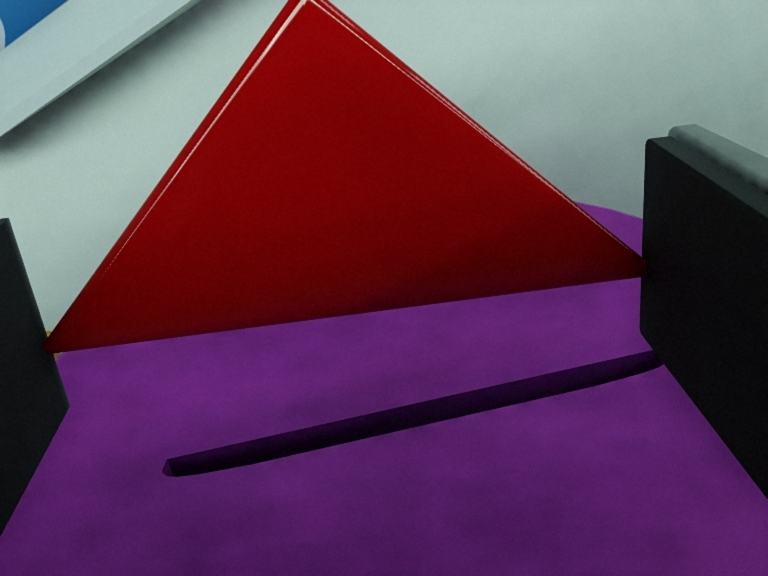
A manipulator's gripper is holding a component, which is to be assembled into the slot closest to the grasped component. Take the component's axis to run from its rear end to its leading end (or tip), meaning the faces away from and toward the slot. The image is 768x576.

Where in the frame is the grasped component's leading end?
(350, 313)

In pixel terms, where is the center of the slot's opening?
(423, 413)

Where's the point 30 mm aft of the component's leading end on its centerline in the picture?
(318, 91)

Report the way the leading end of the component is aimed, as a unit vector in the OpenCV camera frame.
[0.10, 0.88, 0.47]

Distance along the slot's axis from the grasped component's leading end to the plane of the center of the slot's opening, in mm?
27.7 mm

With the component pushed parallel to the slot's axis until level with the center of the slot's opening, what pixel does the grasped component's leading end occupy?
(373, 453)

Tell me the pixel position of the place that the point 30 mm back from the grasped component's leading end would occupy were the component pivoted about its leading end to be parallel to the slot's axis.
(317, 104)

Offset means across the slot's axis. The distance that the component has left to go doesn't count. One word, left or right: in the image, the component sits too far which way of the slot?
left

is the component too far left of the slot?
yes

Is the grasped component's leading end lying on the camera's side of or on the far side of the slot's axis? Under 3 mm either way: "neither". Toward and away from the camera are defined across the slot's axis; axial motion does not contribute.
camera's side

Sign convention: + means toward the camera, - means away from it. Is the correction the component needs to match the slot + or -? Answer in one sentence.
The correction is -.

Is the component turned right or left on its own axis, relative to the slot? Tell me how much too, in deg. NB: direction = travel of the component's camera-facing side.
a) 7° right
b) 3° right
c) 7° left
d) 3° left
c

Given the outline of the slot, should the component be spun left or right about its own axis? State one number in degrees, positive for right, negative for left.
7

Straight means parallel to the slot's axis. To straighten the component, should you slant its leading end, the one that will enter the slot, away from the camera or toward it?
away

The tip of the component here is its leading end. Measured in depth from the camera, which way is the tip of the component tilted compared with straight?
Toward the camera

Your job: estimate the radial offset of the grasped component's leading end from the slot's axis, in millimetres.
11.3 mm
